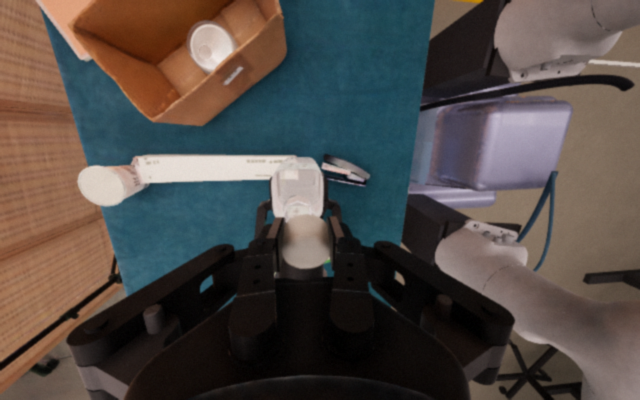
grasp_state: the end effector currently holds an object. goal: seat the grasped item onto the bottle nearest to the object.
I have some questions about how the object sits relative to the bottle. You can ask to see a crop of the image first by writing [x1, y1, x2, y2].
[250, 170, 350, 270]
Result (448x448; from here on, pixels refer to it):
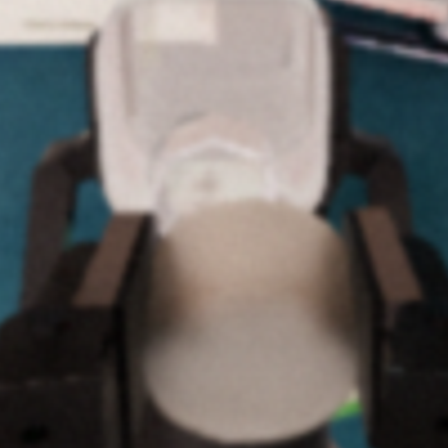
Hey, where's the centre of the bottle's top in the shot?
[215, 203]
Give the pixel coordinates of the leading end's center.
[252, 276]
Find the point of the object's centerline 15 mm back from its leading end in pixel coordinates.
[251, 347]
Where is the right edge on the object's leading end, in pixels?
[352, 277]
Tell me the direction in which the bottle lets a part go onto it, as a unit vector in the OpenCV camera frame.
[-0.08, -0.30, 0.95]
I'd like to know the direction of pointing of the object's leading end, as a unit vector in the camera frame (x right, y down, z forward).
[-0.05, -0.58, 0.82]
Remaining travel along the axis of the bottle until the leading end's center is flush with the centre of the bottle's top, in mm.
32.5 mm
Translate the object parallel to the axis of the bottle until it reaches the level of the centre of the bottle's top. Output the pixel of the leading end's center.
[249, 202]
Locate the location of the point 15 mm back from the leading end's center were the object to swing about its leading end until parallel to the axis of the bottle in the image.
[253, 321]
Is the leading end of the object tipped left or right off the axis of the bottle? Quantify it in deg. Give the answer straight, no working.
1° right
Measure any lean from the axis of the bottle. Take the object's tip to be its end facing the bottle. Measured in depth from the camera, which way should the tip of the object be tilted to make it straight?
Away from the camera
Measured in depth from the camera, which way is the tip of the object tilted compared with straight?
Toward the camera
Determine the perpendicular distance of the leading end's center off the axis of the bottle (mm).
6.5
